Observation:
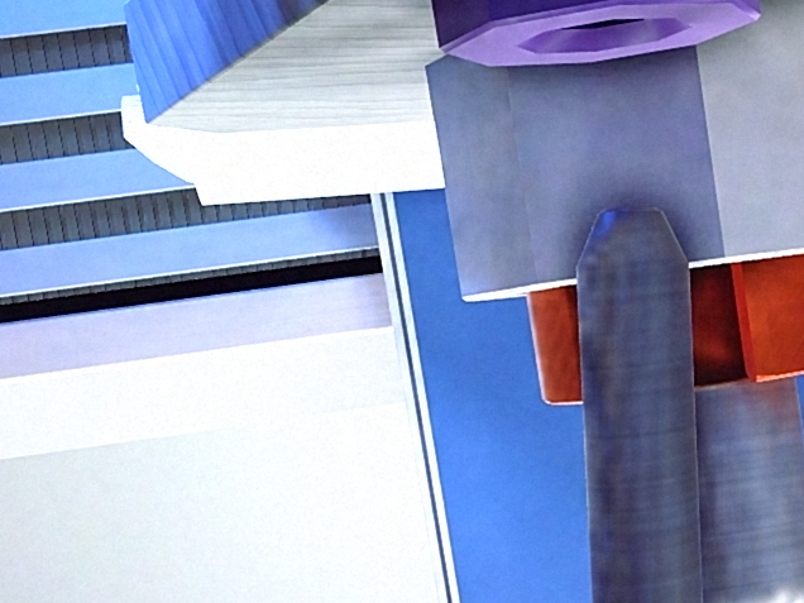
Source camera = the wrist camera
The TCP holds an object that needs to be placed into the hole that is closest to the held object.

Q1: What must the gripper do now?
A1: Tilt the object's tail end 5.9° right, pivoting on its leading end. Move the object 1.7 mm to the near side. Then push it straight in.
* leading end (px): (630, 209)
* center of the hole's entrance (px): (603, 36)
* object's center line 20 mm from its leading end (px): (644, 530)
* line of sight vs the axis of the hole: 80.7°
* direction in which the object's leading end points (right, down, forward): [-0.04, -1.00, -0.09]
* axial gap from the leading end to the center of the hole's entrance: 10.2 mm
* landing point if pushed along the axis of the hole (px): (605, 40)
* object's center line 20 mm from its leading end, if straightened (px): (676, 525)
